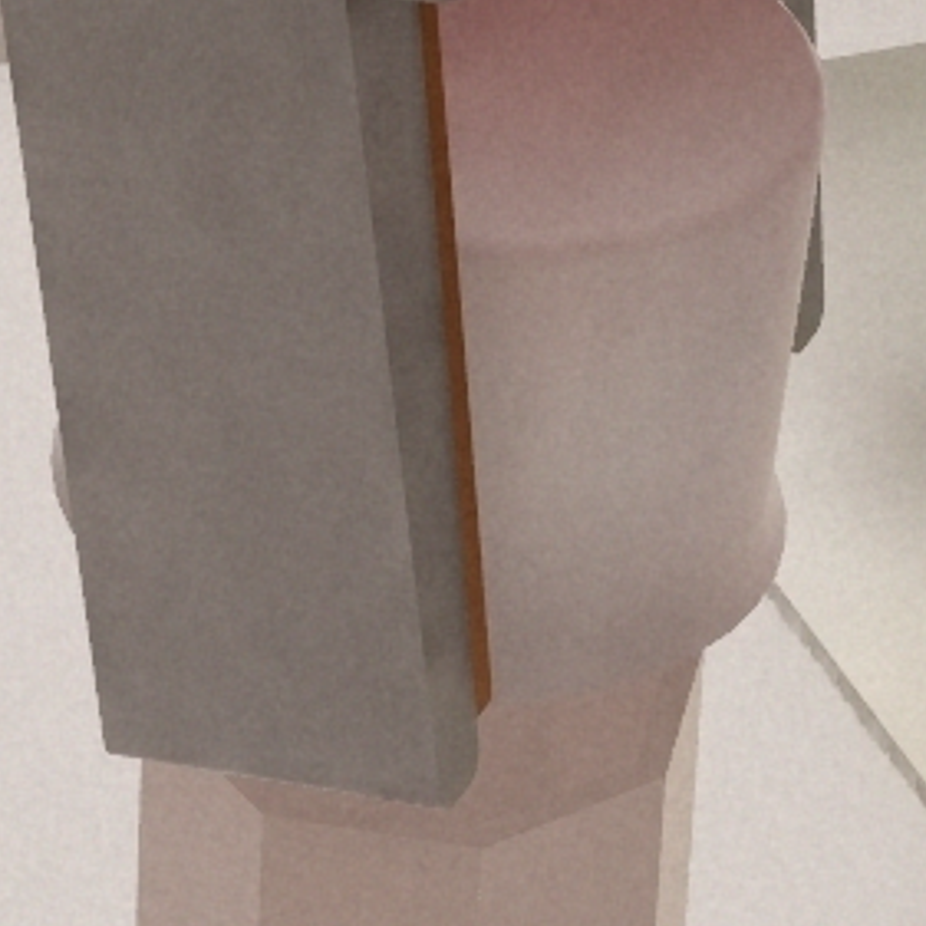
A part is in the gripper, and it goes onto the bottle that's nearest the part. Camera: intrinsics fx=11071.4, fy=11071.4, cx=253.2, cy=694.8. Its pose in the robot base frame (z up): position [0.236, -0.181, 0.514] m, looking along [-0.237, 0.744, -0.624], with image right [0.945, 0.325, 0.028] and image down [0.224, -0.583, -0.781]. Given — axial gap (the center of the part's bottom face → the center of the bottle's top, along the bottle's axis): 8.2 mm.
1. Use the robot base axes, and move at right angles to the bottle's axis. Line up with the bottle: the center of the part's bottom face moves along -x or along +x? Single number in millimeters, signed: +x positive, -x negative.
1

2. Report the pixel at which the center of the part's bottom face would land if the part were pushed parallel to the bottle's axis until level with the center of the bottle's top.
[412, 636]

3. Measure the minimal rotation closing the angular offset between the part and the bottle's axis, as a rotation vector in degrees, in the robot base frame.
[4, -3, 0]

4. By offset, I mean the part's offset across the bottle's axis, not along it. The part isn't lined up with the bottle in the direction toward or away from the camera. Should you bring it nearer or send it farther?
Nearer

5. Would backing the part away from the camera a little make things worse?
Yes

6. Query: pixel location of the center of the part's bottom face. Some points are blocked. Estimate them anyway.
[419, 487]

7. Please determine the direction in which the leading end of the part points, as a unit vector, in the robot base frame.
[-0.05, -0.07, -1.00]

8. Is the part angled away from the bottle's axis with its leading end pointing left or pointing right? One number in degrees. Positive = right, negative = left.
-4

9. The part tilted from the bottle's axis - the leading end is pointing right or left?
Left

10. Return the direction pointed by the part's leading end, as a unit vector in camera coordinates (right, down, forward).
[-0.10, 0.81, 0.58]

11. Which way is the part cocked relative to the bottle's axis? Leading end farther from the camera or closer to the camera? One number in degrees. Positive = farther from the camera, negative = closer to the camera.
-3

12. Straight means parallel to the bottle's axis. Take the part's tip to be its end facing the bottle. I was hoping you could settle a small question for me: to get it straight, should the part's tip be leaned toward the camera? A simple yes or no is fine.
No

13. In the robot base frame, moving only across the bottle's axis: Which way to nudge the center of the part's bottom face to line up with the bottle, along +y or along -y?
-y
